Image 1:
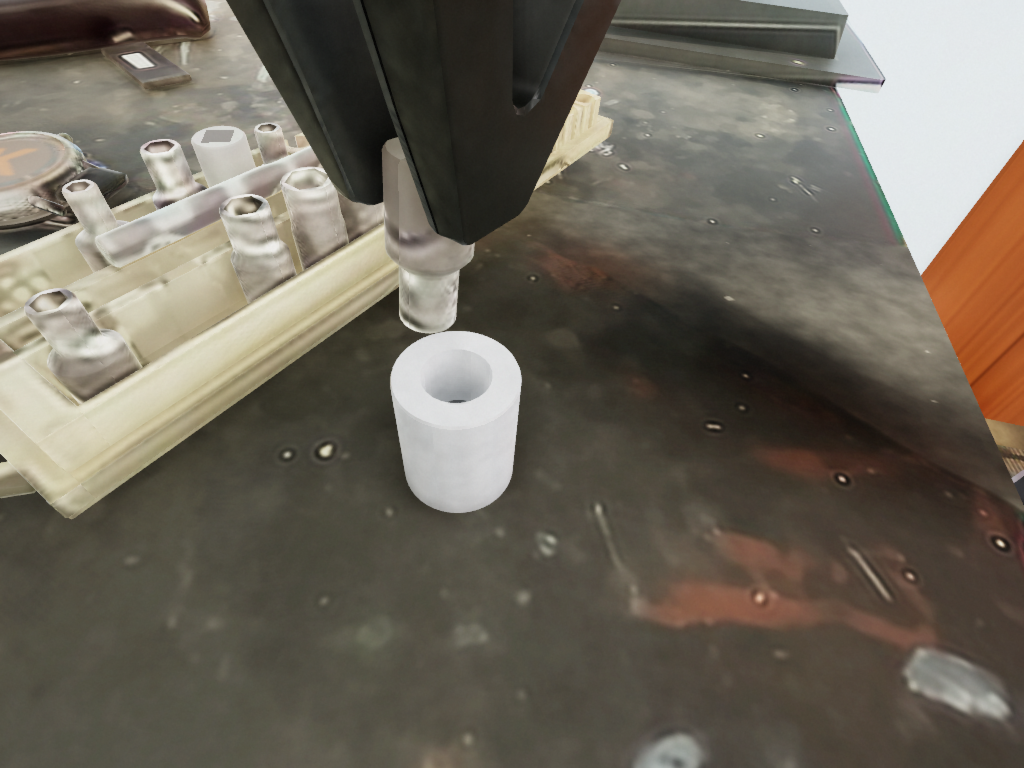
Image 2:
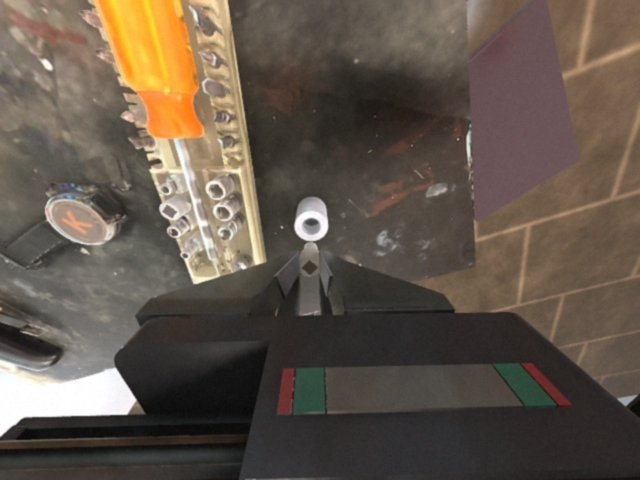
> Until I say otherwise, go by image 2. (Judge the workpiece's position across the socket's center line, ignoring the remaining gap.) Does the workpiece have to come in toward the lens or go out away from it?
in
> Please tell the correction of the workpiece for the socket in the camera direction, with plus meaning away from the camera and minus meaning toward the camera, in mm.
-6.0 mm
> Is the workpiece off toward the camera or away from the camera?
away from the camera
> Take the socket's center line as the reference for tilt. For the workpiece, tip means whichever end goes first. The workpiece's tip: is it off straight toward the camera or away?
Away, by 7°.
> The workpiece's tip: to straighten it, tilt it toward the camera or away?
Toward, by 7°.
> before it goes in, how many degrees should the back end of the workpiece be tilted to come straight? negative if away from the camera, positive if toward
-7°
